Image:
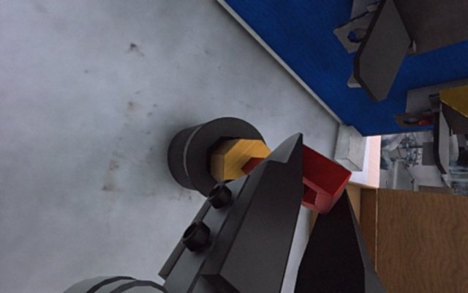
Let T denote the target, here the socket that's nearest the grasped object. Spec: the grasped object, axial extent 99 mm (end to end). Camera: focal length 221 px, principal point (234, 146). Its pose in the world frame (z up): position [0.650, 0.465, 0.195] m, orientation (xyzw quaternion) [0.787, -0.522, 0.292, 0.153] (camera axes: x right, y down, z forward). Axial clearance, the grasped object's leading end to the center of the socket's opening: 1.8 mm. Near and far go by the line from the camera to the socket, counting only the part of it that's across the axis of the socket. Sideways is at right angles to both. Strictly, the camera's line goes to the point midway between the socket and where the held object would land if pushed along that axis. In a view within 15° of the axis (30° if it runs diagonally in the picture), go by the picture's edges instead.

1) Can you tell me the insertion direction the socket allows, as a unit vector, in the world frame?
[0.24, -0.30, -0.92]
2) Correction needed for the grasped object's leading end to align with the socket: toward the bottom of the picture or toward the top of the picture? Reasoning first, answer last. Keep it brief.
Leading end at (233, 164), socket at (229, 160)
Gap along the axis ≈ 1.8 mm
Pushed straight in, it lands at (232, 164)
Its miss has a component of 2.7 px toward the bottom of the picture
Scale that way ≈ 1.39 px/mm
Offset = 2.7 / 1.39 = 1.9 mm
Final answer: Up
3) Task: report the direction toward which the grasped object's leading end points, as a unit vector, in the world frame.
[0.17, -0.28, -0.94]
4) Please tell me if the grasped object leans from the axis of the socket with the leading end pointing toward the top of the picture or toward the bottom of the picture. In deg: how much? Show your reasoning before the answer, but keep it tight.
Leading end at (233, 164)
50 mm back along its center line: (265, 170)
If it were straight, that would be at (261, 175)
The difference has a component of 6.5 px toward the top of the picture
At about 2.0 px/mm, that's 6.5 / 2.0 = 3.2 mm
Its rear end leans asin(3.2 / 50) = 4° that way, so its leading end points toward the bottom of the picture
Final answer: Down, 4°
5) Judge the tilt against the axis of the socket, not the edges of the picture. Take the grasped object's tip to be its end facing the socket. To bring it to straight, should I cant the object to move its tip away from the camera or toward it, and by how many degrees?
Tip away from the camera, 2°
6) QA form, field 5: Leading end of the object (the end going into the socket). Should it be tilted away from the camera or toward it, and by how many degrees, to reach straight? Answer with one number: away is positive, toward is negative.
2°
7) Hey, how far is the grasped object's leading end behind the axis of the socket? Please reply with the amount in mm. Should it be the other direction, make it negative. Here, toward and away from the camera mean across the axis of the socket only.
3.0
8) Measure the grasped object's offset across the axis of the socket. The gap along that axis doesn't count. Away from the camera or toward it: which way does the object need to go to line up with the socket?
toward
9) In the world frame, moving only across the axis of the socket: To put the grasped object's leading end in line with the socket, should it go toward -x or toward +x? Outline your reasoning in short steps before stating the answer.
Move toward the bottom of the picture ≈ -1.9 mm, along [-0.97, -0.09, -0.22]
Move away from the viewer ≈ -3.0 mm, along [0.02, -0.95, 0.31]
x: -1.9 × -0.97 + -3.0 × 0.02 = 1.8 mm
Final answer: +x
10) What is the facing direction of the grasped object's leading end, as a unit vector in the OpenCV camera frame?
[-0.33, 0.02, 0.94]
